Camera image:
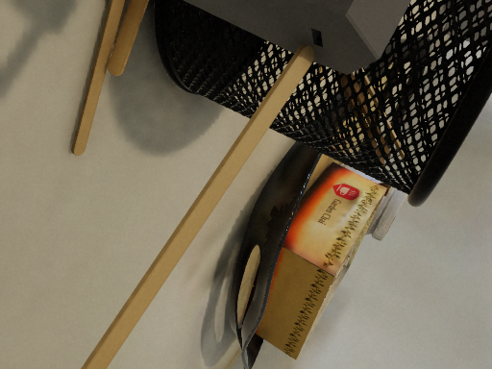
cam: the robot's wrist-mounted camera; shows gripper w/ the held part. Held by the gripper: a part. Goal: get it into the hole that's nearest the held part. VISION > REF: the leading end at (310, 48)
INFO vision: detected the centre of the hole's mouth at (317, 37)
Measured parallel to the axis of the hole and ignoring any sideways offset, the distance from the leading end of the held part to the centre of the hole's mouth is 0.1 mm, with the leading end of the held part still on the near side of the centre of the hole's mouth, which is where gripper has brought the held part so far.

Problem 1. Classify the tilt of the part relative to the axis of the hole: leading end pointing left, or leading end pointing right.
right
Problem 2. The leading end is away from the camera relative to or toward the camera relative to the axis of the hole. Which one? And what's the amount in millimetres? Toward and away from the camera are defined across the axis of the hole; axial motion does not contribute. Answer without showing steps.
5.1 mm away
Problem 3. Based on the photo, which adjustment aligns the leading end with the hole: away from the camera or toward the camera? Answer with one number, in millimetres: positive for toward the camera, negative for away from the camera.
5.1
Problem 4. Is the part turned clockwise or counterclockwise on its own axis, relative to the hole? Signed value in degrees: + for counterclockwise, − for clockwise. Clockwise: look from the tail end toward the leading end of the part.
21
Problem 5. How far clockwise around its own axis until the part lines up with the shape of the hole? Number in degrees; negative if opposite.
21
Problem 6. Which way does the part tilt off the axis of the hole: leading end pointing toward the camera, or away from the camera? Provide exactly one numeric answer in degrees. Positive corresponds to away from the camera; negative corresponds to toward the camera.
-1
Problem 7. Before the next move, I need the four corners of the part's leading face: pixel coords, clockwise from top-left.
(303, 40), (308, 41), (317, 55), (312, 54)
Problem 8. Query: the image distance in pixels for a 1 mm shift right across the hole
5.3
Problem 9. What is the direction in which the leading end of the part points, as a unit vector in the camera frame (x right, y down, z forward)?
[0.56, -0.83, 0.06]
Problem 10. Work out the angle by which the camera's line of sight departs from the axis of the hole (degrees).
65
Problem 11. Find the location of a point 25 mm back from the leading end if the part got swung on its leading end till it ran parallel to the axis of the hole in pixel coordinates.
(250, 155)
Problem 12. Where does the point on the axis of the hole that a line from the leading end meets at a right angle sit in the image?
(316, 38)
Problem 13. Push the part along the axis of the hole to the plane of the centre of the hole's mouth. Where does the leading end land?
(310, 47)
